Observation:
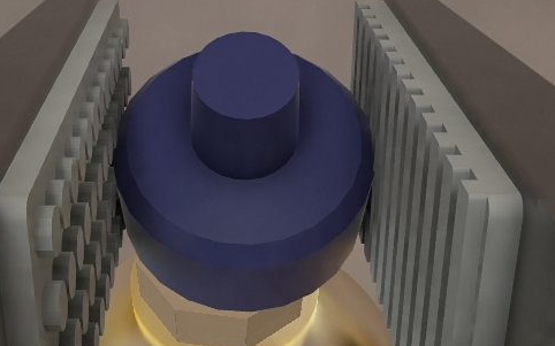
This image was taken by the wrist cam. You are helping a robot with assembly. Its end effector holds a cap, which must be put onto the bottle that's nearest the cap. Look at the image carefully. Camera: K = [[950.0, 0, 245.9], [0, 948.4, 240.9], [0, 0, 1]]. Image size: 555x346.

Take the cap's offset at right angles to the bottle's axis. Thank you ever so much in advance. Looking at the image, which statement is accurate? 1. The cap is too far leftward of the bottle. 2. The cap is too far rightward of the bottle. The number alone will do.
2
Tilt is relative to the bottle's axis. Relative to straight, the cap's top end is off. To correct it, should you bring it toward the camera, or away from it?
away
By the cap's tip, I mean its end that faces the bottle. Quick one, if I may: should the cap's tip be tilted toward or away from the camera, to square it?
Toward
